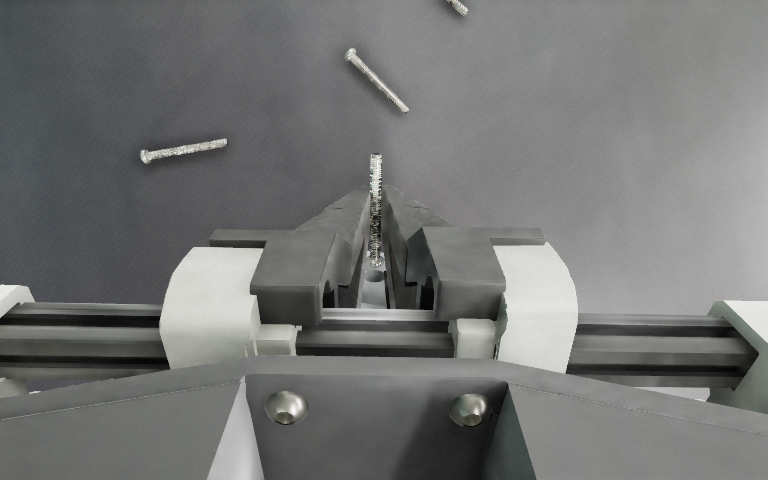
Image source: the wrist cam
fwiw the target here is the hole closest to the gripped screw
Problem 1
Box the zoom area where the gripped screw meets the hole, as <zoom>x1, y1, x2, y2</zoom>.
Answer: <zoom>310, 190, 430, 310</zoom>
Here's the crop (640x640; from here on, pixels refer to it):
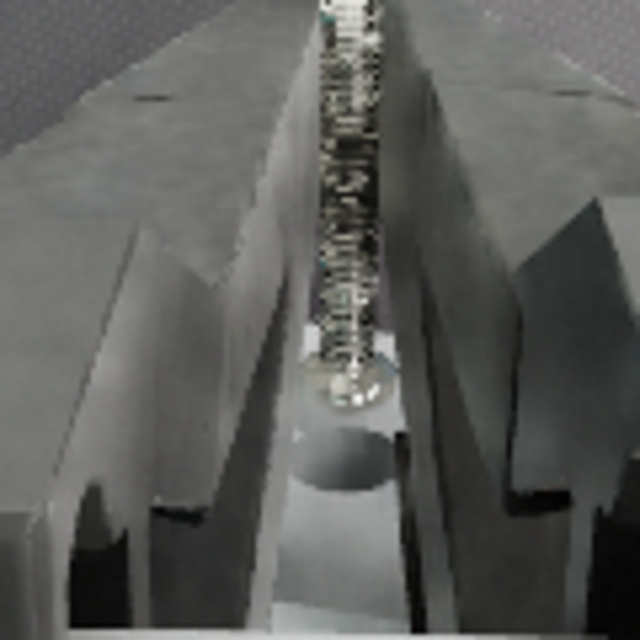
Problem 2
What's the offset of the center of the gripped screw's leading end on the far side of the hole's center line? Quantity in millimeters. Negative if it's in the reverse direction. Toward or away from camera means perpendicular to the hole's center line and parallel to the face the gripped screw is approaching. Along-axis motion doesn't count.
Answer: 4.0
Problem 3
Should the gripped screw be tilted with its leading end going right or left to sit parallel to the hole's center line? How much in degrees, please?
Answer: 0 degrees
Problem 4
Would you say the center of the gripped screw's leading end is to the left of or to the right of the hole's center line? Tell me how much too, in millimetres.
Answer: 0.1 mm right
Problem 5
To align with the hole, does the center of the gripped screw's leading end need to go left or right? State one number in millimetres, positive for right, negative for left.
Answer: -0.1
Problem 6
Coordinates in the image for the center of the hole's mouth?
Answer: (344, 459)
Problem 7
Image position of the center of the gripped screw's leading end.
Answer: (346, 401)
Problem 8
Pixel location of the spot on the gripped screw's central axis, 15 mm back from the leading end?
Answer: (349, 208)
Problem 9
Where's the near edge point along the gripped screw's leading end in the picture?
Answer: (346, 426)
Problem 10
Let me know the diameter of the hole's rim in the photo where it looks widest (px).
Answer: 120
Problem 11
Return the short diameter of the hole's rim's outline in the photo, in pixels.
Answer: 65
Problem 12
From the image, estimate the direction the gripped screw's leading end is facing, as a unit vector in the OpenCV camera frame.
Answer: [-0.02, 0.89, 0.46]
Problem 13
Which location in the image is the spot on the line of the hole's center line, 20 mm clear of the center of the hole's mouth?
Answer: (347, 201)
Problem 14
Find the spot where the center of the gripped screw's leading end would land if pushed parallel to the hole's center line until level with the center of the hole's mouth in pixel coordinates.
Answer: (346, 428)
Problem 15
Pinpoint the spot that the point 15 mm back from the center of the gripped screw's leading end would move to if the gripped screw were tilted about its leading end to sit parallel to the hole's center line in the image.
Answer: (348, 210)
